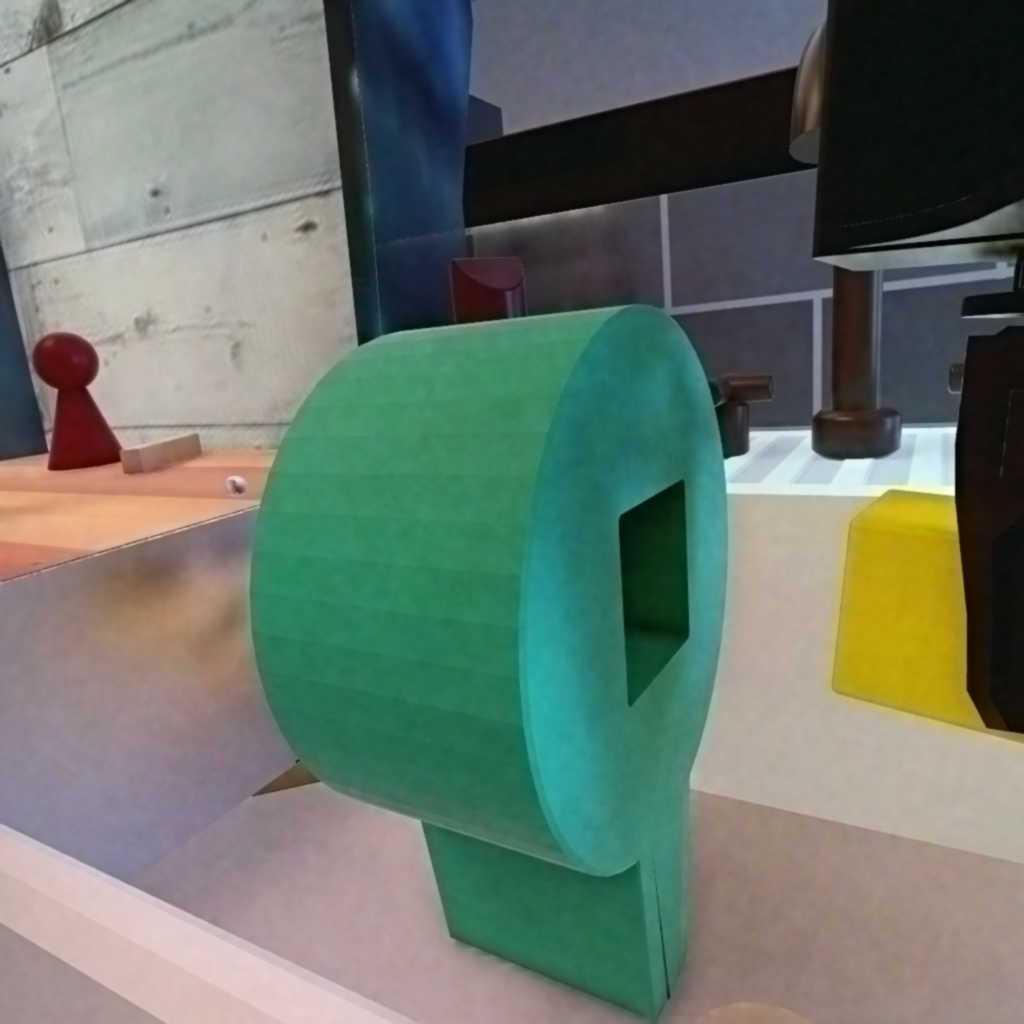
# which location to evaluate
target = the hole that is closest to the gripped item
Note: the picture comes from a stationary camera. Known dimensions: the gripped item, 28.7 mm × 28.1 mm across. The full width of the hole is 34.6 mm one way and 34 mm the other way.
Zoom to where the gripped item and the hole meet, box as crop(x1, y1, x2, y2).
crop(484, 320, 1024, 860)
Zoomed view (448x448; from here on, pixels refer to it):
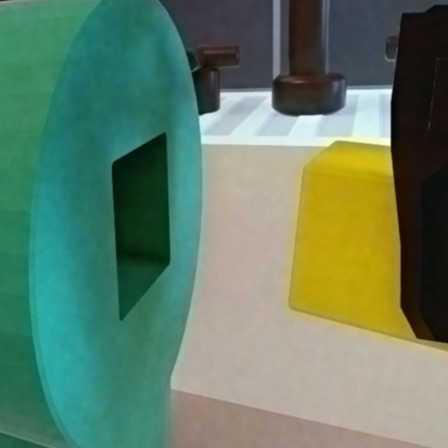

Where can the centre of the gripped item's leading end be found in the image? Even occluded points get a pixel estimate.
[311, 219]

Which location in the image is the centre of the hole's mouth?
[144, 219]

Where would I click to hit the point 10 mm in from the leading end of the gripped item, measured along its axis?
[368, 229]

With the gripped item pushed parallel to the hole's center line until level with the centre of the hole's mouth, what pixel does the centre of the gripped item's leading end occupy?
[149, 206]

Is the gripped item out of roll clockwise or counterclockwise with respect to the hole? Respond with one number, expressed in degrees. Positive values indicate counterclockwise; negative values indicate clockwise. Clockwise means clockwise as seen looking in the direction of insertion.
-2

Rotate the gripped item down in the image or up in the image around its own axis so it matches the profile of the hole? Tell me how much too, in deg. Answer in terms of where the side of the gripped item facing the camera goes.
down, 2°

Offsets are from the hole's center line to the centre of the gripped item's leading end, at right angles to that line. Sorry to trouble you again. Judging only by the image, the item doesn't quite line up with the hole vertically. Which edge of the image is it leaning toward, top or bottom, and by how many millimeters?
Top, 3 mm

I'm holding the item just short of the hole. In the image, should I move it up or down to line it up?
down

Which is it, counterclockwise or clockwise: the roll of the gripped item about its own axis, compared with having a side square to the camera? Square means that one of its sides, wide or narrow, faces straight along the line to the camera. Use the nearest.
counterclockwise

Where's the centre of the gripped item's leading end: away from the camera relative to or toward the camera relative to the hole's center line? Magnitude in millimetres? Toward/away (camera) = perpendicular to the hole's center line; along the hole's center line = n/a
away, 2 mm

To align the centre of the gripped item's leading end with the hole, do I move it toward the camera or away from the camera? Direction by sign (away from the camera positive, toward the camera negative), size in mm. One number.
-2

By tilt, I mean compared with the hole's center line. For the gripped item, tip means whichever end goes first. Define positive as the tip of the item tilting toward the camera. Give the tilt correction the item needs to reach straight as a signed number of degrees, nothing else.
4

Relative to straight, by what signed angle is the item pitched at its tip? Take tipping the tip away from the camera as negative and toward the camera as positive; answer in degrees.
-4°

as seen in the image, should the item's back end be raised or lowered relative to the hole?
it should be raised.

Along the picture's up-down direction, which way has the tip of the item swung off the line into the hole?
Upward
